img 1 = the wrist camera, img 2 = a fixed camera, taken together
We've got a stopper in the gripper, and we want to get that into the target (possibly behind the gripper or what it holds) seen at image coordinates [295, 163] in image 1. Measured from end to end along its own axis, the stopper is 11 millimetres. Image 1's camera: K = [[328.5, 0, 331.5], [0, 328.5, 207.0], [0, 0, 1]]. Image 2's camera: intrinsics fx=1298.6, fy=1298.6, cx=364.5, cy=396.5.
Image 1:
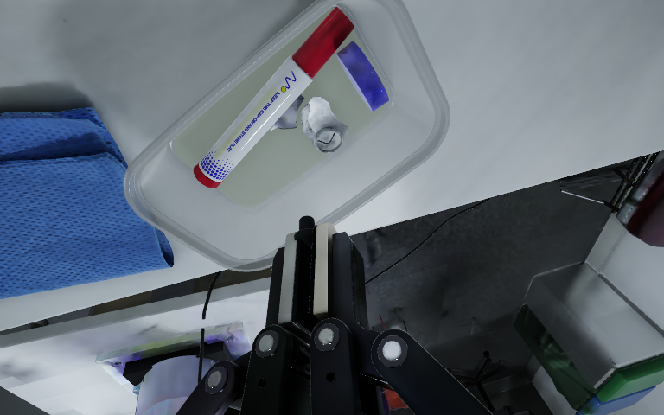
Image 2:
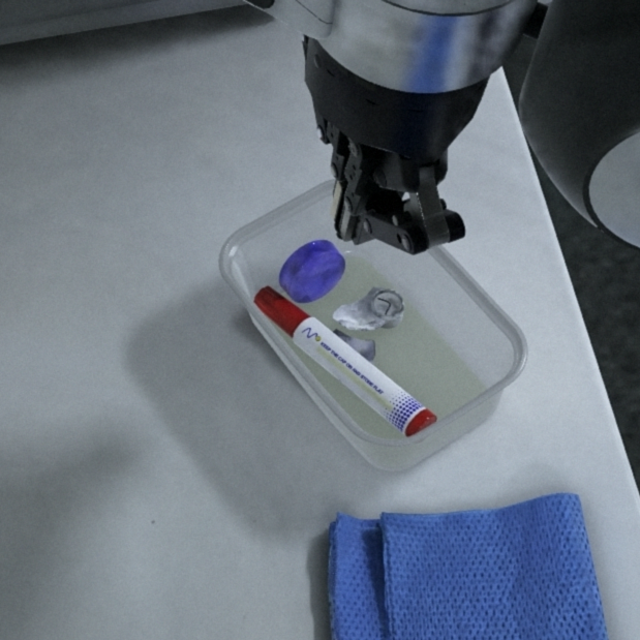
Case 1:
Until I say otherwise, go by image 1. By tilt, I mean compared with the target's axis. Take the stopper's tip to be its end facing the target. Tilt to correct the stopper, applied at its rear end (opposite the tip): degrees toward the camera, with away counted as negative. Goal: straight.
11.3°
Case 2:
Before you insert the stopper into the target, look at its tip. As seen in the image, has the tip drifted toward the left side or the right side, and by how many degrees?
The right side, 9.2 degrees
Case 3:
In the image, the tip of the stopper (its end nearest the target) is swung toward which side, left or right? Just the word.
right
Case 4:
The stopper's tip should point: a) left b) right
a
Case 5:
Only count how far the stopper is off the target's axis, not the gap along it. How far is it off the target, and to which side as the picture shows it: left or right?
1.4 mm to the left
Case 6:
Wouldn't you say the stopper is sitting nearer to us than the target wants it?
Yes
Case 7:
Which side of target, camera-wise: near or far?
Near.
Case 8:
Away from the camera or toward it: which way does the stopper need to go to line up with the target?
away
